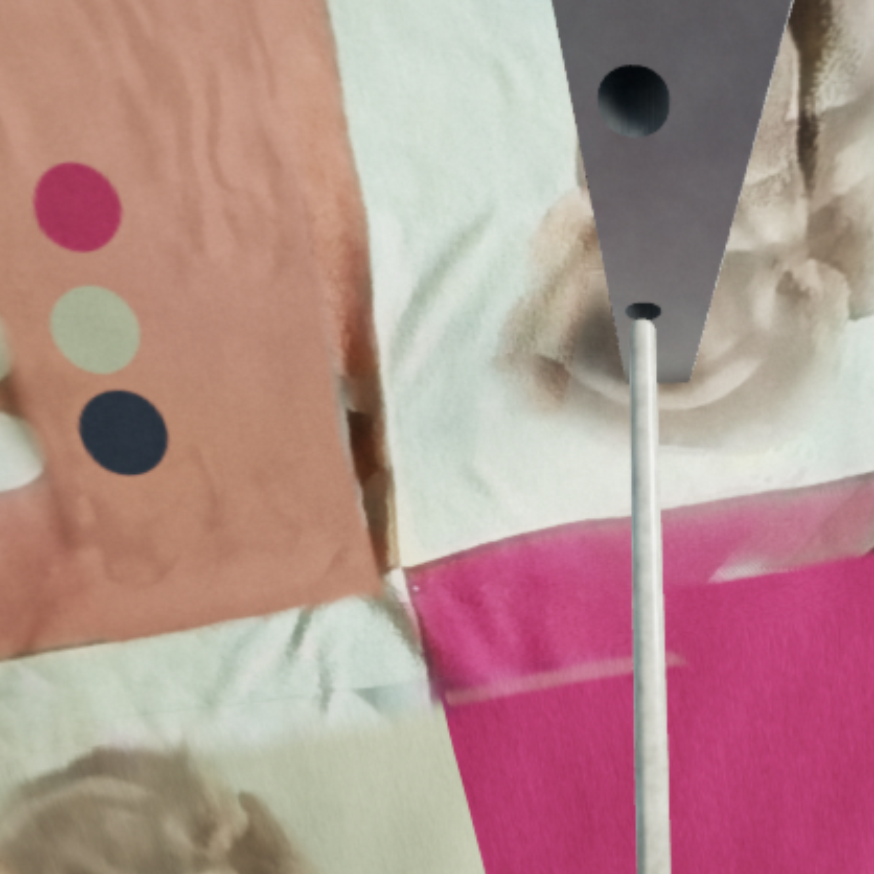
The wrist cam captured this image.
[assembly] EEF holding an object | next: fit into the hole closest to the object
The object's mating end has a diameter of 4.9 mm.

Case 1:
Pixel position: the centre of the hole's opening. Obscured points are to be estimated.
(634,104)
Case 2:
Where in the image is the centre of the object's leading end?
(641,324)
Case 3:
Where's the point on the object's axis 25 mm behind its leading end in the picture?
(645,469)
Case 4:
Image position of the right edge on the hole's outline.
(670,104)
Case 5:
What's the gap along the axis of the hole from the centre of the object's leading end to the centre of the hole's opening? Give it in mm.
26.2 mm
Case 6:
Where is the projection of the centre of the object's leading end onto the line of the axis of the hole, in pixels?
(640,295)
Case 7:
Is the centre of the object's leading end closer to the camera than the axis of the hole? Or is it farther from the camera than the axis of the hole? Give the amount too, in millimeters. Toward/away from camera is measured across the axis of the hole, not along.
9.2 mm farther
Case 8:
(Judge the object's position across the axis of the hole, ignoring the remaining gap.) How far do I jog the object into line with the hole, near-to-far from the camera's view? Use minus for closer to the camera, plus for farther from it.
-9.2 mm
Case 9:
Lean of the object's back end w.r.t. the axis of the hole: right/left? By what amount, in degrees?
1° left
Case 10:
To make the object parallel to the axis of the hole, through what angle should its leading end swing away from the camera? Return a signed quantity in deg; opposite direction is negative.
-1
